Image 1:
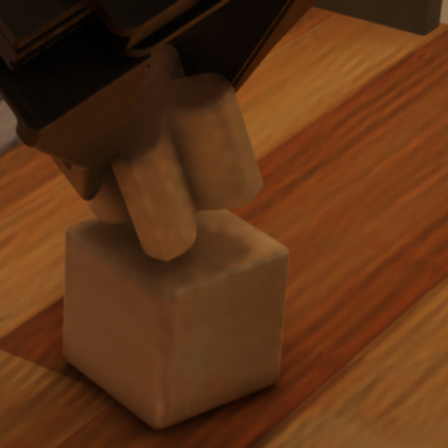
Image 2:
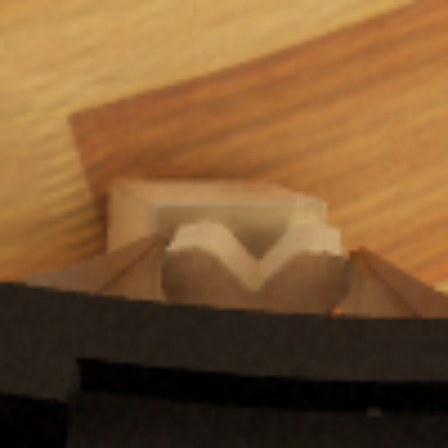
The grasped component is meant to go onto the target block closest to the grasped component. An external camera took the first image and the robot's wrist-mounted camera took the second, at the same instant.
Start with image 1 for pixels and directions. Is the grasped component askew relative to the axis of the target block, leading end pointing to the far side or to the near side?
far side
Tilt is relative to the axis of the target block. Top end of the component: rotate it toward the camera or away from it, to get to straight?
Away
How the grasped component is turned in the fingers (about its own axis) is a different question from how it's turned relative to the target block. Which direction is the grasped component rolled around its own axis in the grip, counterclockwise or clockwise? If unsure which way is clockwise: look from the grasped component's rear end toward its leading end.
counterclockwise
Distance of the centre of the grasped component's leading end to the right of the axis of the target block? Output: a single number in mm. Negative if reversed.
-0.3
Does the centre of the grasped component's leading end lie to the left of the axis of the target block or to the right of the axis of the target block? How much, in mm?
left, 0.3 mm
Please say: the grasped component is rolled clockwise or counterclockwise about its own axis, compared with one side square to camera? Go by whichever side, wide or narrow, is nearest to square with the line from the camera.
counterclockwise
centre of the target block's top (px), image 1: (176, 235)
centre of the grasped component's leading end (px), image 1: (177, 199)
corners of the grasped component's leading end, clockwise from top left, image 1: (82, 212), (186, 134), (275, 186), (166, 270)
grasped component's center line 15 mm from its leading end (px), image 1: (155, 138)
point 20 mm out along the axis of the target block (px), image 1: (182, 137)
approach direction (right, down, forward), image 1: [0.01, 0.86, 0.52]
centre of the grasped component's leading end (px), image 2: (256, 299)
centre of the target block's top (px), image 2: (240, 291)
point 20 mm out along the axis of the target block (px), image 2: (287, 318)
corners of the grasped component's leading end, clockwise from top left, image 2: (174, 218), (341, 223), (337, 375), (171, 370)
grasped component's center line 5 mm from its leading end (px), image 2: (255, 305)
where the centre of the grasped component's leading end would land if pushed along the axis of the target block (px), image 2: (240, 289)
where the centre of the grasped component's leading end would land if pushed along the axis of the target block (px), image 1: (175, 234)
